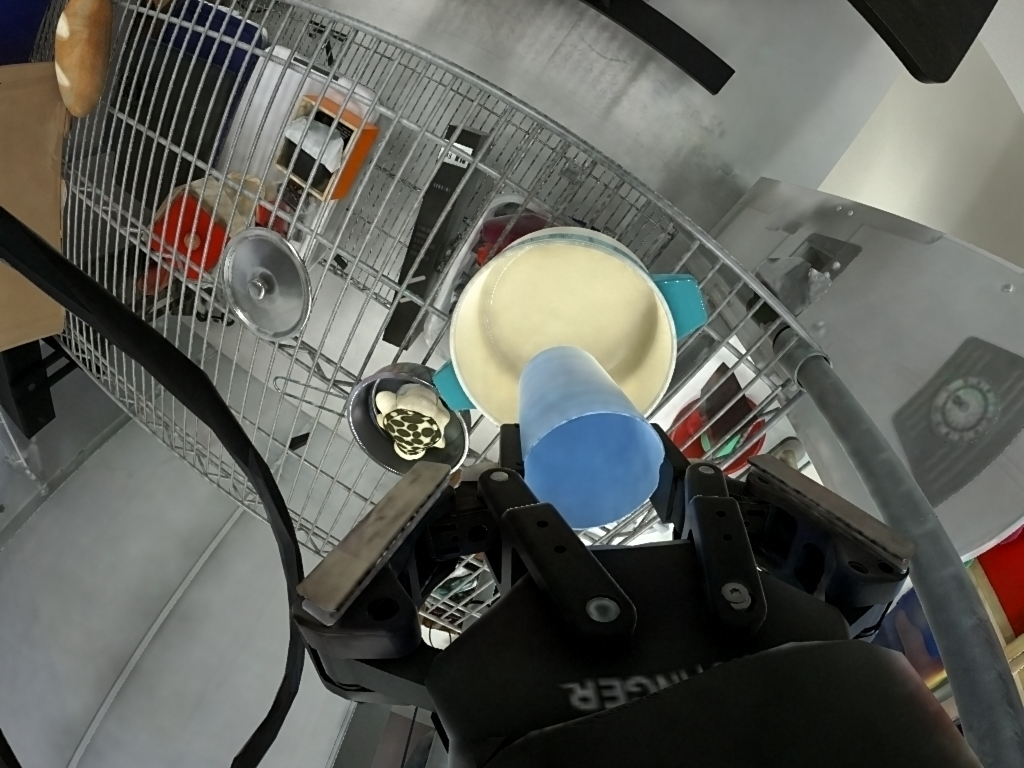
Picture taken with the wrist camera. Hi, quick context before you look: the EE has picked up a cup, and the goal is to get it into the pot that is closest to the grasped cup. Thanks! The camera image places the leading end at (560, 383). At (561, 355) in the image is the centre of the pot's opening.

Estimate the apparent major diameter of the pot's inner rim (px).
220
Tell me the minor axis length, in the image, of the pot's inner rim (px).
198
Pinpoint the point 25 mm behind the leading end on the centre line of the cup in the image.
(571, 412)
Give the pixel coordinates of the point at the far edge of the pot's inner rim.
(547, 442)
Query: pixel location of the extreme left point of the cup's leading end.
(518, 381)
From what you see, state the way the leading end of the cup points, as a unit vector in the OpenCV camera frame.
[-0.07, -0.45, 0.89]
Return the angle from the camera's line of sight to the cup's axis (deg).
28.7
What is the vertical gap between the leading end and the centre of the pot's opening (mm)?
40.6
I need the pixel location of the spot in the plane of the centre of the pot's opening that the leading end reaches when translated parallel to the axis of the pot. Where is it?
(566, 344)
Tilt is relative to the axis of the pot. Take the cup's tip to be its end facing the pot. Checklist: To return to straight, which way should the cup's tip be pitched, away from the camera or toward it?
The tip should be pitched 5.1° toward the camera.
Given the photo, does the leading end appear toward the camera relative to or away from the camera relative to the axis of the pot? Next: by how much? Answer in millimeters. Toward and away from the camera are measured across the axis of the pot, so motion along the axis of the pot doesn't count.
6.5 mm toward
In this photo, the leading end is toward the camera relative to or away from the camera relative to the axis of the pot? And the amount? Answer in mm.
6.5 mm toward
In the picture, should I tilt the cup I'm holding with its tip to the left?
No
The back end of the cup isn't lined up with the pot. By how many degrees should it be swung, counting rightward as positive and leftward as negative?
-13.3°
